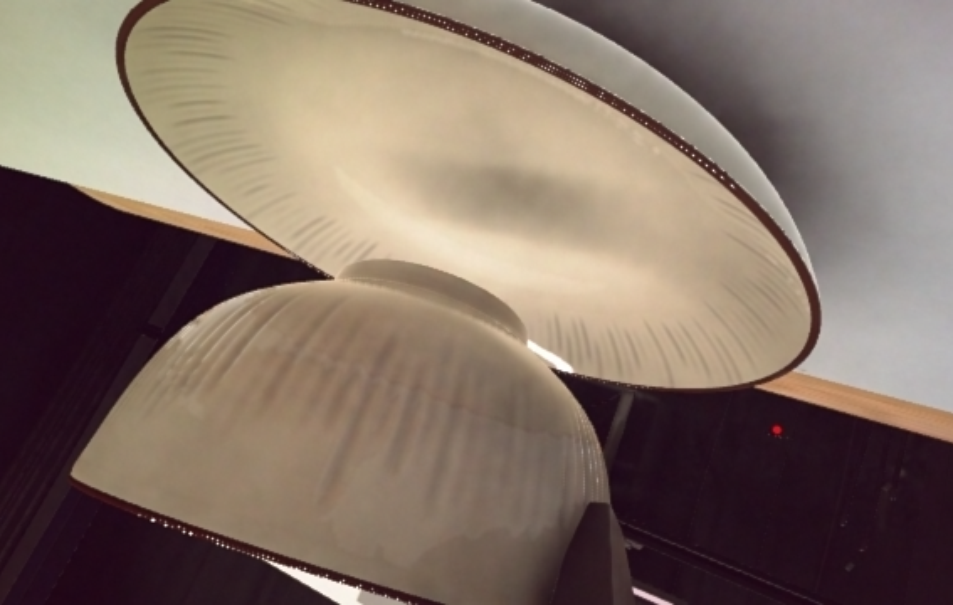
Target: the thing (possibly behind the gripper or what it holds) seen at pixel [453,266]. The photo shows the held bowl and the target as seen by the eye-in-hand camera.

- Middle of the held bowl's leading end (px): (433, 310)
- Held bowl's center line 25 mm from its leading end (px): (403, 395)
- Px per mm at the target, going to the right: 3.6
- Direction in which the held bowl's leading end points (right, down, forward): [0.27, -0.87, 0.40]
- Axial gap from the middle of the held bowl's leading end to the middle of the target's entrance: 13.8 mm
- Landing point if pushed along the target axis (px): (452, 267)
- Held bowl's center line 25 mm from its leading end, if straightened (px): (396, 395)
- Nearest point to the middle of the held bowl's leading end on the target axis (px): (434, 309)

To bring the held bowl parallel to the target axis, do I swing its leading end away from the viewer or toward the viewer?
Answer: Toward

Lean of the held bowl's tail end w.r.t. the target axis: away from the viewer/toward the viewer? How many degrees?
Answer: 7.7° toward

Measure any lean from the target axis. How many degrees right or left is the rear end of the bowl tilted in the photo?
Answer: 4.1° right.
